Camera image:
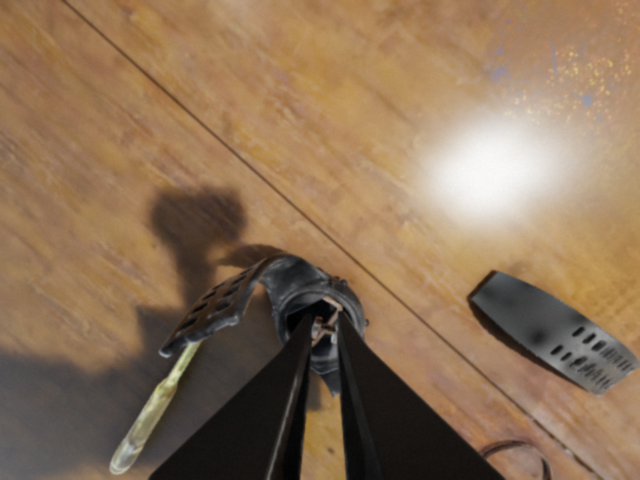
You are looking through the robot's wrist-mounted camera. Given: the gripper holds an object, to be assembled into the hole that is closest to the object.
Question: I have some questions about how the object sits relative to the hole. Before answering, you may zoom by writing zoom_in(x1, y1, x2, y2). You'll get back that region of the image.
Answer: zoom_in(270, 230, 420, 380)
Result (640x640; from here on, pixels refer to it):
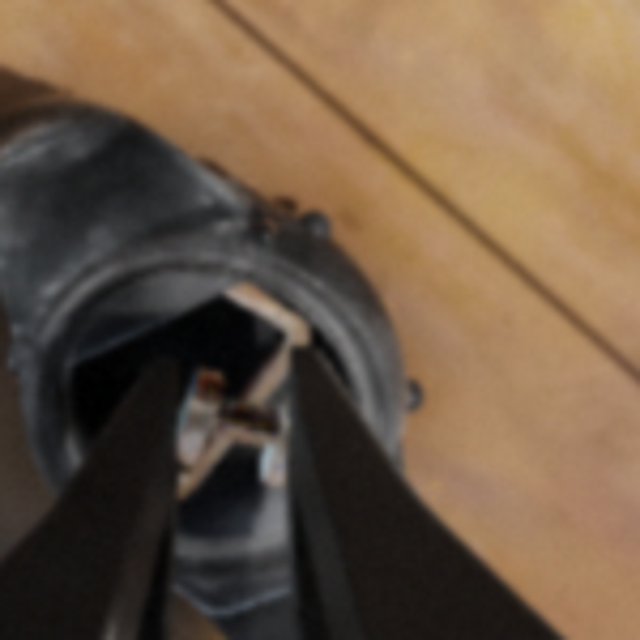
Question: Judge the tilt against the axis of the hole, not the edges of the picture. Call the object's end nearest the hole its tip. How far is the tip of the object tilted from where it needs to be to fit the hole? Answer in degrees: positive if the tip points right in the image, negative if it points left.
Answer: -8°
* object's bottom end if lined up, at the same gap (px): [199, 434]
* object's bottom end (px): [241, 415]
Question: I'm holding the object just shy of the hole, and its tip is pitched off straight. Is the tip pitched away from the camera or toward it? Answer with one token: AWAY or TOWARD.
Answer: TOWARD
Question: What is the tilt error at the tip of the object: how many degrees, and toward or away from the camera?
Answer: 21° toward the camera
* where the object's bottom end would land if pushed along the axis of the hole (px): [244, 398]
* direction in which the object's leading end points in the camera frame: [0.03, -0.53, 0.85]
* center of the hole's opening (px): [203, 417]
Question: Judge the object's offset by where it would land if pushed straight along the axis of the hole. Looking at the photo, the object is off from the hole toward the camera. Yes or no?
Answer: Yes
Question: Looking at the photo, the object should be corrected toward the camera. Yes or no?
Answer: No
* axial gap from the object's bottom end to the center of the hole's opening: 3.5 mm
